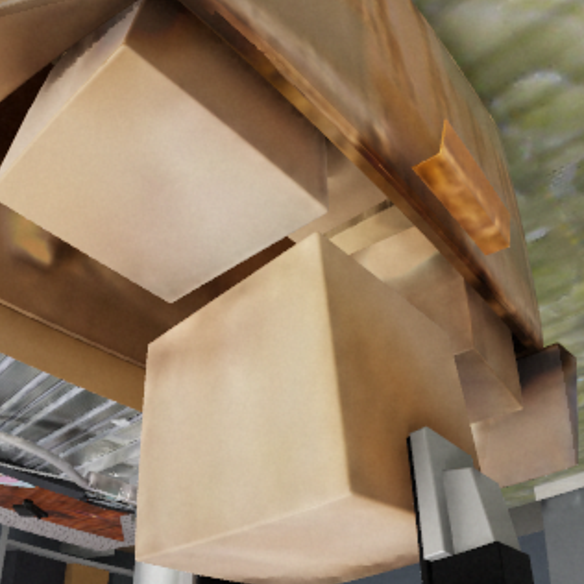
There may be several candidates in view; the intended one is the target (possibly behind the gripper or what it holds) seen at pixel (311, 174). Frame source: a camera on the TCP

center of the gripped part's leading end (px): [300, 339]
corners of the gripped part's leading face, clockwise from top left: [147, 343], [319, 227], [448, 332], [287, 412]
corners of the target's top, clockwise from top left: [196, 169], [326, 78], [424, 181], [300, 248]
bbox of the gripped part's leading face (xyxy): [147, 227, 448, 412]
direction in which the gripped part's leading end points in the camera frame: [-0.05, -0.77, 0.63]
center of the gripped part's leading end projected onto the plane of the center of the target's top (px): [301, 157]
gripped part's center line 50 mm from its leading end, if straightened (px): [298, 532]
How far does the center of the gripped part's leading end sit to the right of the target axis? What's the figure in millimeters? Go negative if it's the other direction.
-3.5
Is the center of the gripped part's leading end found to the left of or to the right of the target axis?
left
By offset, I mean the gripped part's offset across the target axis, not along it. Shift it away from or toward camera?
Away
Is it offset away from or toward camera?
Toward
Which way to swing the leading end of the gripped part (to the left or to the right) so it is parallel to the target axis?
right
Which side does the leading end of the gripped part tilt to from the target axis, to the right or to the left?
left
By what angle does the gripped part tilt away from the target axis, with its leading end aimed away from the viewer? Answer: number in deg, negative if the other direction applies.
+3.5
